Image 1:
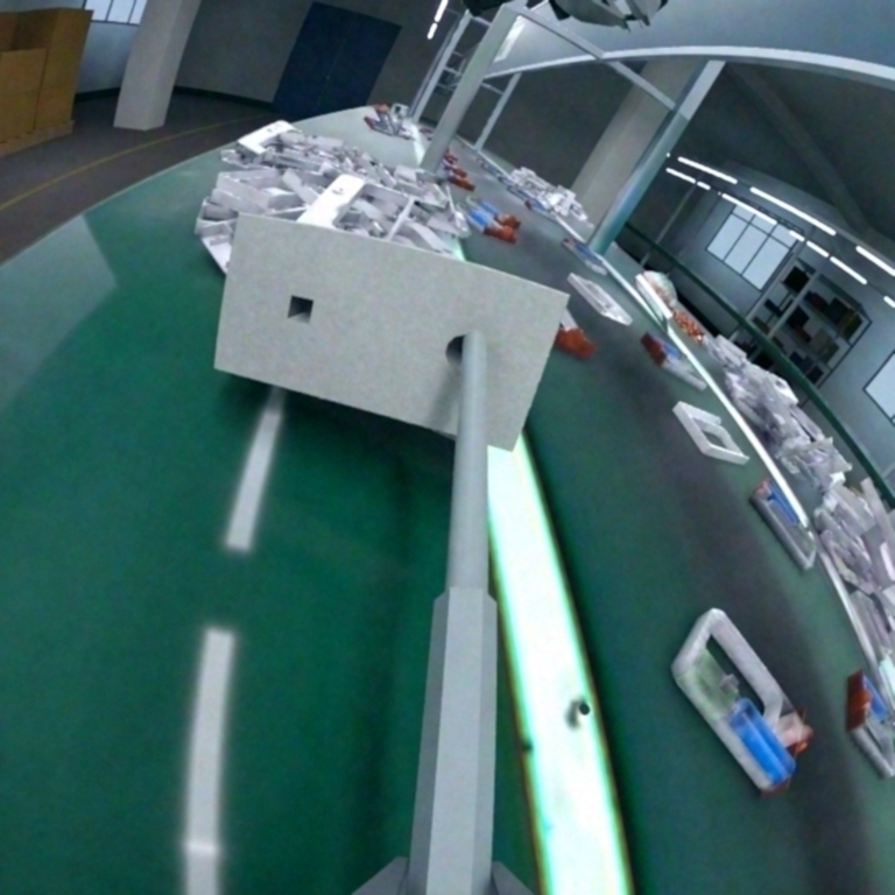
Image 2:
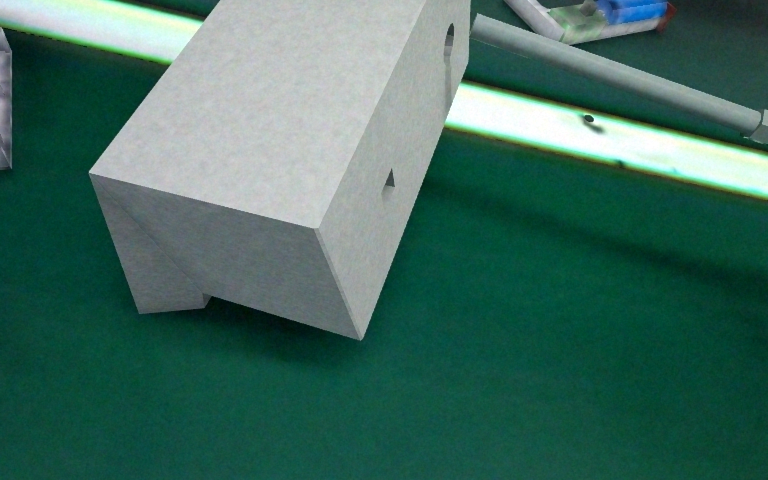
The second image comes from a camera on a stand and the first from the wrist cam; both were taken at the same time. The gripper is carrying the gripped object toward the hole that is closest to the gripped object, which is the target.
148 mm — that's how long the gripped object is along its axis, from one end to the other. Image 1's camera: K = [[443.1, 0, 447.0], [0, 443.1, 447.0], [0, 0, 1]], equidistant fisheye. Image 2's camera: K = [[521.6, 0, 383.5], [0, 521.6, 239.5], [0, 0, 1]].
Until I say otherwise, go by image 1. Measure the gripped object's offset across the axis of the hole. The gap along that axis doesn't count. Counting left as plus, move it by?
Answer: 3.4 mm

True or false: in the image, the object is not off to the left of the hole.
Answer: True

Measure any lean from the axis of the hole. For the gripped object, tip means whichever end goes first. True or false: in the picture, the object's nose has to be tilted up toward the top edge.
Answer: False

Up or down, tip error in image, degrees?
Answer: Up 17°

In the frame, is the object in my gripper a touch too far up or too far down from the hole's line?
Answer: up
